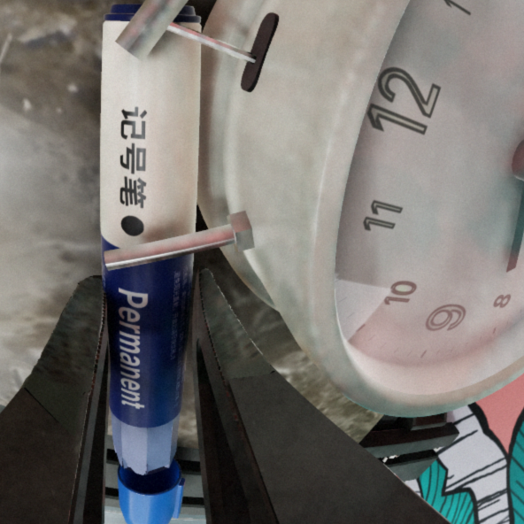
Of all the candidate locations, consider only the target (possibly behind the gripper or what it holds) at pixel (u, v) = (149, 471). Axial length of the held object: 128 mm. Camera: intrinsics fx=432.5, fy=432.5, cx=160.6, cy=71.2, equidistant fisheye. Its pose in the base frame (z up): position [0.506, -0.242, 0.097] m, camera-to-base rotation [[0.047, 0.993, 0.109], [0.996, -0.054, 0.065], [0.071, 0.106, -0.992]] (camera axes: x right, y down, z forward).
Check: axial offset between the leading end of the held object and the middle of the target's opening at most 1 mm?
no

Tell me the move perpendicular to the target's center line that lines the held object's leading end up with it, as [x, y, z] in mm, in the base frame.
[0.2, 1.6, -1.6]

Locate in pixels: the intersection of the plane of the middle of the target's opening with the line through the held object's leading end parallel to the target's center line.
(144, 474)

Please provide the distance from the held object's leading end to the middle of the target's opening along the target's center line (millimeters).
14

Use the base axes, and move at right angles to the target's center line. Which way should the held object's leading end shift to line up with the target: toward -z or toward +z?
-z

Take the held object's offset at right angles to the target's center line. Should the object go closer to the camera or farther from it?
Farther

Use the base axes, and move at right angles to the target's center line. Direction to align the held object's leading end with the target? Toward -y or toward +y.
+y

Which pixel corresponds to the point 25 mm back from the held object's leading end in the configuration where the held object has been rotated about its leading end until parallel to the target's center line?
(147, 403)

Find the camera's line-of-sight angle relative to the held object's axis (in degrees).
32.7

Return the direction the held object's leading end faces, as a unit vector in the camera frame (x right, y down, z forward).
[-0.03, 0.99, 0.12]

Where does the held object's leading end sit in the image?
(145, 452)

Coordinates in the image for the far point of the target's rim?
(150, 450)

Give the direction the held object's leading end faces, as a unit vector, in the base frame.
[1.00, -0.07, -0.02]

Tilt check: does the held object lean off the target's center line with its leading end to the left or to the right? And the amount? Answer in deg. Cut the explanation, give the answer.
0.6° right

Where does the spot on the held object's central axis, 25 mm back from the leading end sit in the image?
(145, 406)

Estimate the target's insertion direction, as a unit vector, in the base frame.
[1.00, -0.09, 0.04]

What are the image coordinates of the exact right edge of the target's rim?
(179, 471)

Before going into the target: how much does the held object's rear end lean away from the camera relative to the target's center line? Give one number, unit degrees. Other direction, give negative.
-3.3
